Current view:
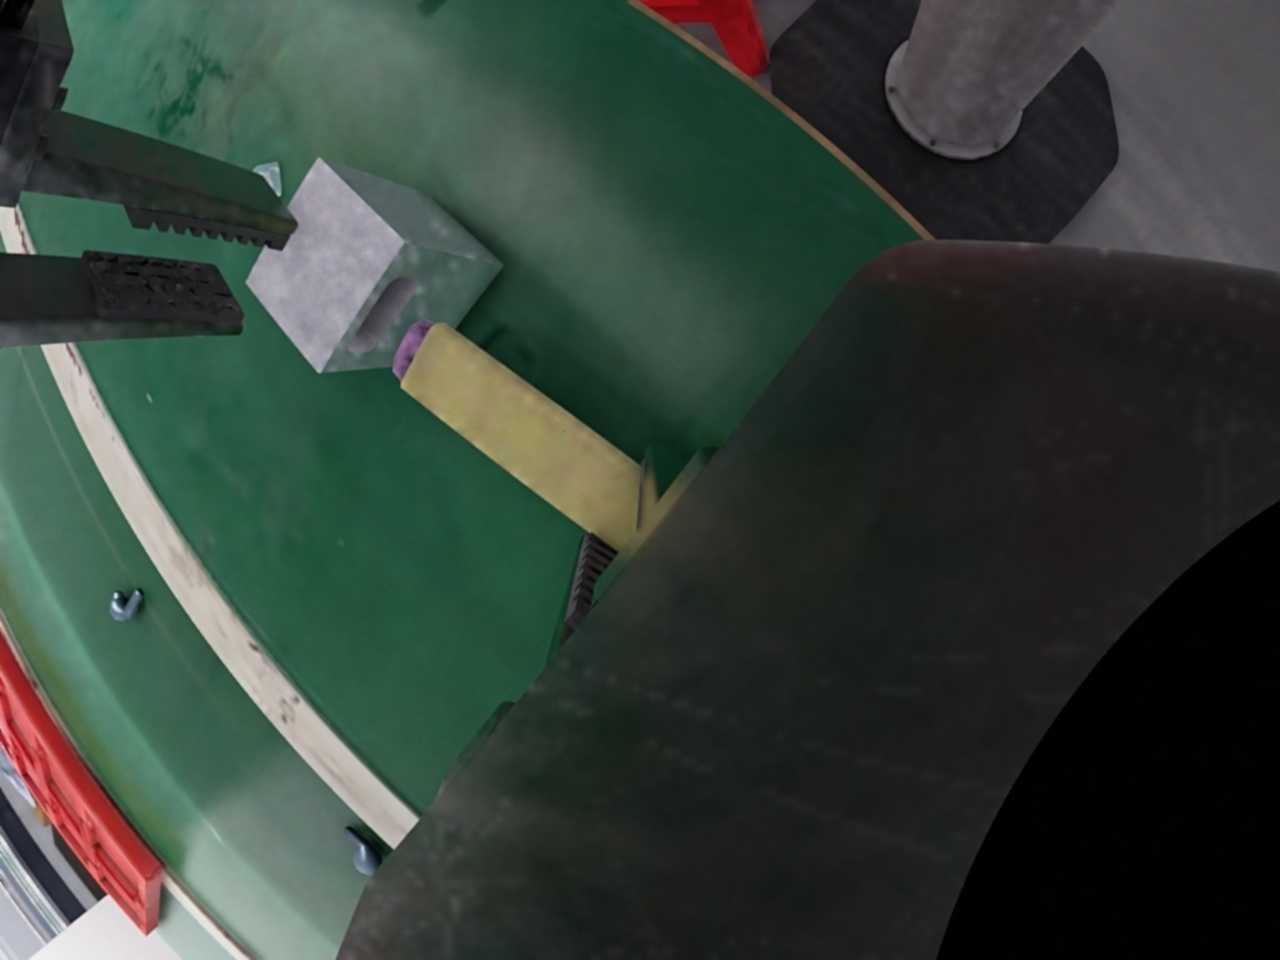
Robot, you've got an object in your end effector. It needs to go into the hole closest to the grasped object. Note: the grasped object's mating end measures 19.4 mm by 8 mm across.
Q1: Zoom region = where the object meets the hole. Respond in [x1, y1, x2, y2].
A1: [310, 220, 730, 640]
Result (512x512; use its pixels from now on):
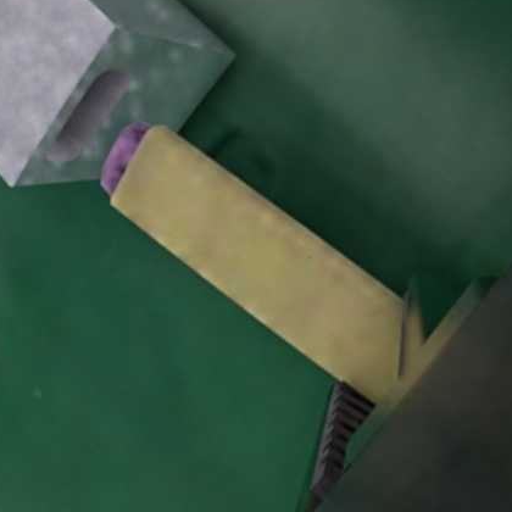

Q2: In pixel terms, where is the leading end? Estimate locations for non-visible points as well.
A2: [117, 149]

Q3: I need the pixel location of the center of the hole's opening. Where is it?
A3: [89, 116]

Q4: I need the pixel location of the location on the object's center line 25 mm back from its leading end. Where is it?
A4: [207, 217]

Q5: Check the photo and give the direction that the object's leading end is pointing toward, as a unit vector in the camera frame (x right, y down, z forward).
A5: [-0.80, -0.59, 0.02]

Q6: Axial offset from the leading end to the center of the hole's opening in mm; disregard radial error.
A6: 11 mm

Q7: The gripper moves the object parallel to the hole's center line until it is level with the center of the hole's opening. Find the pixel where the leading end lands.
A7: [84, 115]

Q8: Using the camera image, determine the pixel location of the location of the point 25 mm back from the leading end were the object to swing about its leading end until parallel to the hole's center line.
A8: [195, 231]

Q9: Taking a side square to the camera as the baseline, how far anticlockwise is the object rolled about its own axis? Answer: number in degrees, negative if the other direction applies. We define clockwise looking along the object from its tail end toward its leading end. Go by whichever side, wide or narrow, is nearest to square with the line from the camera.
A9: +21.1

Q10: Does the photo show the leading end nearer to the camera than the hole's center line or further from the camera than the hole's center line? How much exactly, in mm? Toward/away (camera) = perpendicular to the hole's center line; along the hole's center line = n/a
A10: 2 mm nearer

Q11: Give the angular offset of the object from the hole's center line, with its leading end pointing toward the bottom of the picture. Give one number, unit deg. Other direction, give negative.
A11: +8.2

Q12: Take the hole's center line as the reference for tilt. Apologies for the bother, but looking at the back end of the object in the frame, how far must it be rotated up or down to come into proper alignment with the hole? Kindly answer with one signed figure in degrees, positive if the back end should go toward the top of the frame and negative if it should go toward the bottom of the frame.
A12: -8.2°

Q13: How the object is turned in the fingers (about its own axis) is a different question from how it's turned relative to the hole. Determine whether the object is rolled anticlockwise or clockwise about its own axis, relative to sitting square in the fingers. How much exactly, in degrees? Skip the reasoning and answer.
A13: 1.1° clockwise
